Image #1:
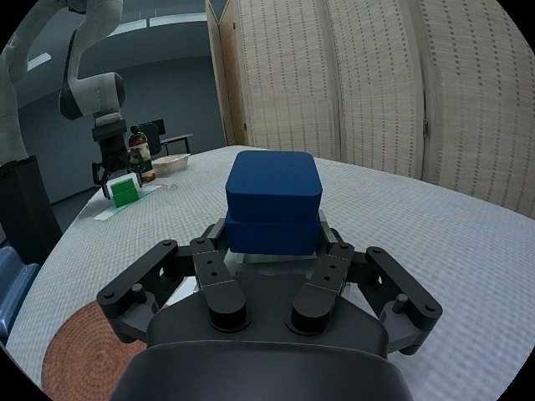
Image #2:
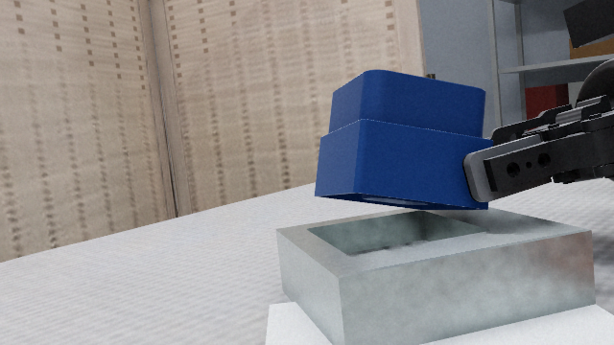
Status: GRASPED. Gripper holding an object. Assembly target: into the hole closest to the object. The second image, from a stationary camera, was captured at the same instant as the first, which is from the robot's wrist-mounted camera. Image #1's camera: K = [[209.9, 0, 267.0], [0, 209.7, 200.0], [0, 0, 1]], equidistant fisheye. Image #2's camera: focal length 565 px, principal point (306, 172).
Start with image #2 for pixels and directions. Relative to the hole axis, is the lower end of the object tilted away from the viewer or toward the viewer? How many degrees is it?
toward, 13.3°

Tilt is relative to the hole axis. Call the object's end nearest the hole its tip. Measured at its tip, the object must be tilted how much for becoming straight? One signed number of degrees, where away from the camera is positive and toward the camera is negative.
+13.3°

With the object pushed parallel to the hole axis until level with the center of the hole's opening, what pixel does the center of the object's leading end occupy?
(396, 230)

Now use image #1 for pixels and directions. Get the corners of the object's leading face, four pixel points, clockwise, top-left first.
(240, 200), (306, 202), (314, 255), (229, 252)

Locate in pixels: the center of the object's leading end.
(272, 224)

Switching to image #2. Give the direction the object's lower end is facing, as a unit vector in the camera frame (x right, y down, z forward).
[-0.11, 0.99, -0.10]

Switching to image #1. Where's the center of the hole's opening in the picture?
(278, 236)

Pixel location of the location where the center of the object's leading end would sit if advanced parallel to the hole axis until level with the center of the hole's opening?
(274, 237)

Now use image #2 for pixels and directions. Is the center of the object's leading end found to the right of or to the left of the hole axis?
right

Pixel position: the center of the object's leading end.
(394, 202)

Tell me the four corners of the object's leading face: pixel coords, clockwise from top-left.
(312, 196), (355, 192), (490, 209), (423, 210)

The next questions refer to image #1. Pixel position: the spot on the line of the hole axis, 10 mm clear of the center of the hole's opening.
(277, 227)

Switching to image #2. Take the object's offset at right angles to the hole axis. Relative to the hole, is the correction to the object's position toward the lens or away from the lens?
Away from the lens

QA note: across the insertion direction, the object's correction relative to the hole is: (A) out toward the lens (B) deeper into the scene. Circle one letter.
B

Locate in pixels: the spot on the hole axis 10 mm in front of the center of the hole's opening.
(388, 209)

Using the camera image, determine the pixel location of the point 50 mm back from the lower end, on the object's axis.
(403, 101)

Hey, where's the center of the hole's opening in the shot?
(390, 229)

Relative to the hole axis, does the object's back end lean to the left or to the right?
right
